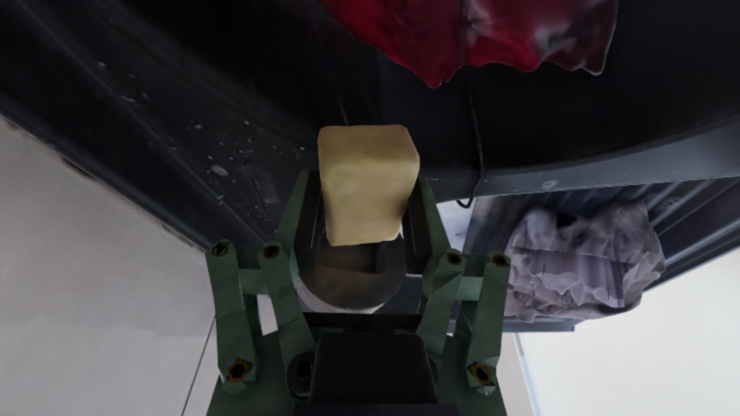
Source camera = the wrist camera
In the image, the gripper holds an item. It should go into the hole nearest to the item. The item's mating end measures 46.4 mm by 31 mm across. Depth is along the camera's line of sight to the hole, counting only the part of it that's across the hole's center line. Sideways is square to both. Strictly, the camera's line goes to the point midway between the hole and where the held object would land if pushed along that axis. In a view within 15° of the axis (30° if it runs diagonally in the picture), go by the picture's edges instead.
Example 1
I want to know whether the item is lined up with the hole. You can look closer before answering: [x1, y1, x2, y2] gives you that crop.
[240, 100, 460, 320]
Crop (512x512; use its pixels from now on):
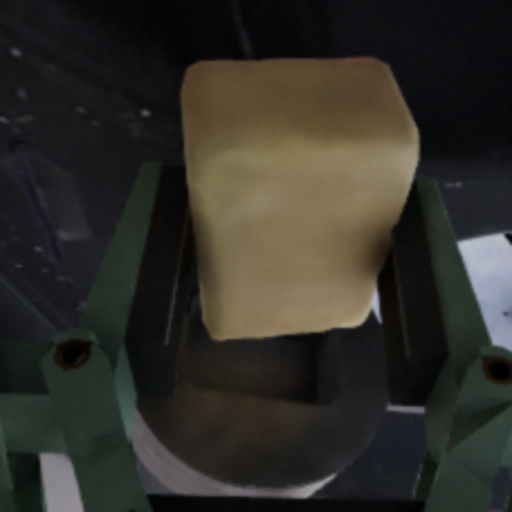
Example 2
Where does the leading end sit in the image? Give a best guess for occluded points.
(281, 296)
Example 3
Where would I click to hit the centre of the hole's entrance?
(265, 347)
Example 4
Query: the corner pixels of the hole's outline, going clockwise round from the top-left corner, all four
(193, 289), (338, 314), (339, 408), (179, 386)
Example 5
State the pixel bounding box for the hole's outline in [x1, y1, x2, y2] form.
[179, 289, 339, 408]
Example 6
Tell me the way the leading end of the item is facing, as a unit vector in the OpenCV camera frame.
[-0.09, 0.61, 0.79]
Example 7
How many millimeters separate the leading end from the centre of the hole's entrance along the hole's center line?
15.3 mm
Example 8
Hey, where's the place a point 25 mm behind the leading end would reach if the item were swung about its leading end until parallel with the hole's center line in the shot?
(306, 248)
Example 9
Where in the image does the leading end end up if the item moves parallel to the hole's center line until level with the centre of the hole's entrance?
(268, 320)
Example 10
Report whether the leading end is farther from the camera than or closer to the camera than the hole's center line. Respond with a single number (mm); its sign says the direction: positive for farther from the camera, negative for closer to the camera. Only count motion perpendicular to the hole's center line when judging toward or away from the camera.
8.8
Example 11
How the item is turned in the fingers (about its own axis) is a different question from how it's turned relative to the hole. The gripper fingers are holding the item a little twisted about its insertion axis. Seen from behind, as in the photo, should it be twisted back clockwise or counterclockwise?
Clockwise
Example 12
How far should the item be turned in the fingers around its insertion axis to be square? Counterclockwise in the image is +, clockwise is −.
-9.9°
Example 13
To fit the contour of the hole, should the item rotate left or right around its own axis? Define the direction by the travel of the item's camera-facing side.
Left
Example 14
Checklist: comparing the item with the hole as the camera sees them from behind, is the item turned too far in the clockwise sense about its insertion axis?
No
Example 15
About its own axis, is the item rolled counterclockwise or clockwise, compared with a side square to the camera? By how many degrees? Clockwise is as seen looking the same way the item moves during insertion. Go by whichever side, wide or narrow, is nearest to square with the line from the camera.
13.9° counterclockwise
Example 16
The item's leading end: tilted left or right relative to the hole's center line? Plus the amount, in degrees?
12.0° right
